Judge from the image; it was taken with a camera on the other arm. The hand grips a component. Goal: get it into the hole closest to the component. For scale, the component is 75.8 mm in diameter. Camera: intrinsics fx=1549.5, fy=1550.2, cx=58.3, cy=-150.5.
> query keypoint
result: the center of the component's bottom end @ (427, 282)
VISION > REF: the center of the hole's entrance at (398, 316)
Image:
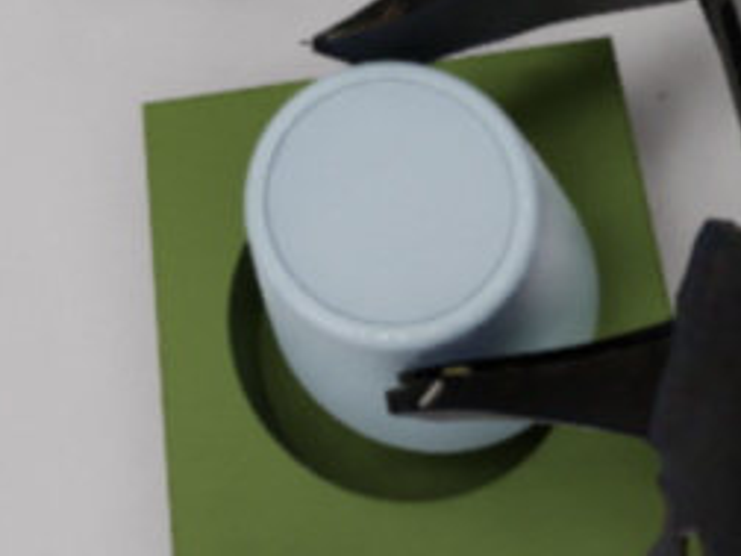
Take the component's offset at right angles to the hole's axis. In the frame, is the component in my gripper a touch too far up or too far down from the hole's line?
up
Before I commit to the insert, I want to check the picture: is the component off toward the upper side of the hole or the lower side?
It's off toward the upper side in the picture.
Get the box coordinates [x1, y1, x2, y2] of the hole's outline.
[228, 149, 580, 502]
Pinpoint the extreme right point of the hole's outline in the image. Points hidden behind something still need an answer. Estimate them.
(579, 305)
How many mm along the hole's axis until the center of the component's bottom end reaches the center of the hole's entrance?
Hard to tell from nearly end-on: probably 0 to 12 mm. A side view would settle it.
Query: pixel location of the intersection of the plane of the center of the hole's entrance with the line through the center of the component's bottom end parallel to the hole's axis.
(428, 283)
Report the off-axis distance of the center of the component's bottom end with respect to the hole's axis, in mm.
10.5 mm
